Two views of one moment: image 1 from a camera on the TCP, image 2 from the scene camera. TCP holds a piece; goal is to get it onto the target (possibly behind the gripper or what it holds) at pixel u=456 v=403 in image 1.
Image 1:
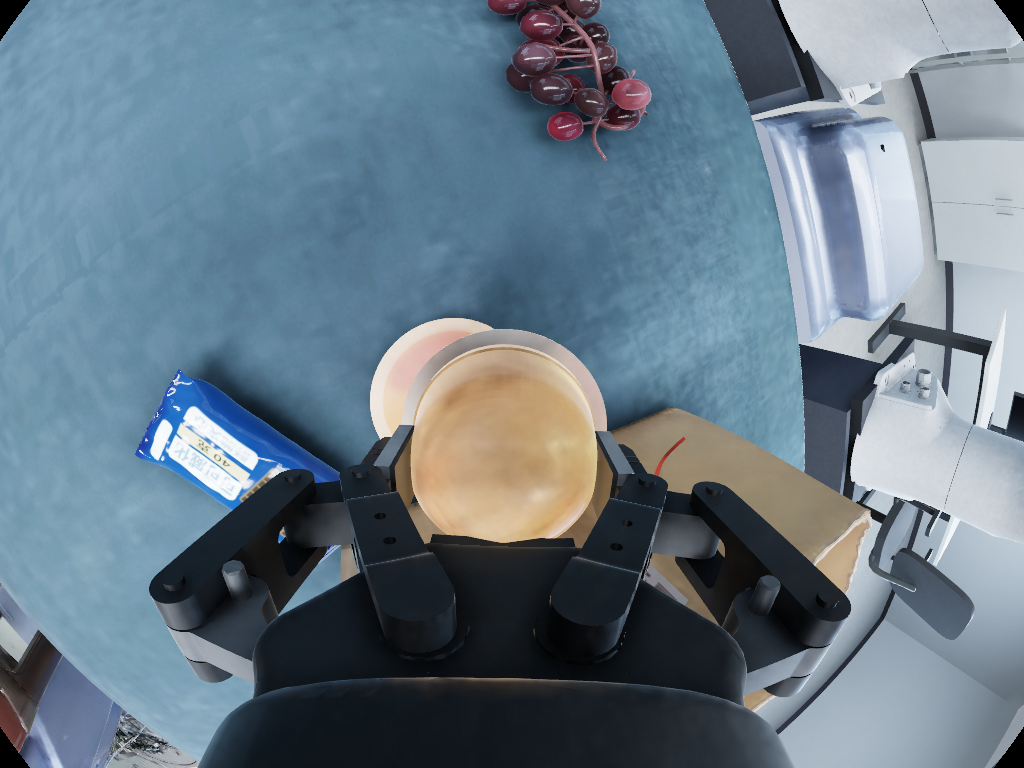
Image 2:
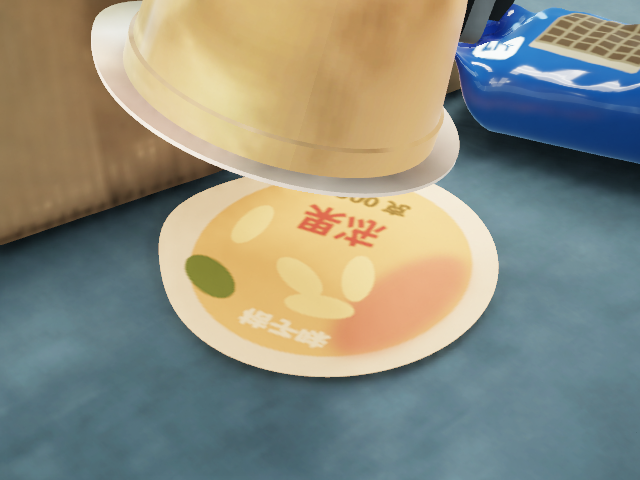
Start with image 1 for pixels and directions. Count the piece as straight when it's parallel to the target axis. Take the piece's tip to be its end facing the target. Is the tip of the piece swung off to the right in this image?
Yes.
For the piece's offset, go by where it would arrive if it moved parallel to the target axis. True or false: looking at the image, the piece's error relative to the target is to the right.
True
